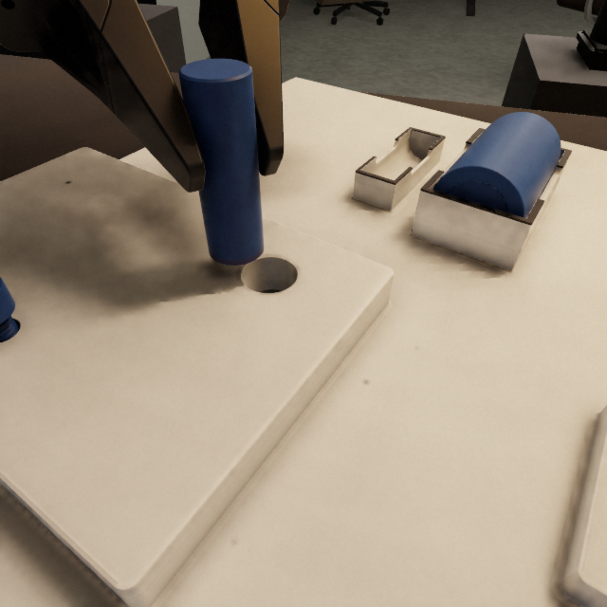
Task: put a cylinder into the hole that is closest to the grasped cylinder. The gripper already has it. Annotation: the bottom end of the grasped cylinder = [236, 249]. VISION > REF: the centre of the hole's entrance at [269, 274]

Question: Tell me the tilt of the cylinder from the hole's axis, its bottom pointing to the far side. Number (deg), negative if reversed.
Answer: -1
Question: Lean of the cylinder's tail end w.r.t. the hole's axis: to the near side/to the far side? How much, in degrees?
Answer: Far side, 1°
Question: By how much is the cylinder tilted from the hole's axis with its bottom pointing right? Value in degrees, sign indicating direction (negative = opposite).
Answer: +1
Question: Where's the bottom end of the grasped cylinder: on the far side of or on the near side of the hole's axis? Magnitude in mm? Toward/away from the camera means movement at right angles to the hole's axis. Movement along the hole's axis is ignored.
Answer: Far side, 3 mm
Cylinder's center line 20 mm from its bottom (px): [229, 188]
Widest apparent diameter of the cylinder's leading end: 55 px
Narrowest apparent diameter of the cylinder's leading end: 32 px
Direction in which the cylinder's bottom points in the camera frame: [0.00, 0.73, 0.68]
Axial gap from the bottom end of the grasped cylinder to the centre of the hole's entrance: 8 mm
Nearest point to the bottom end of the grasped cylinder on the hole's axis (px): [268, 253]
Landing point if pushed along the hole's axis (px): [238, 270]
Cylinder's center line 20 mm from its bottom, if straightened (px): [230, 188]
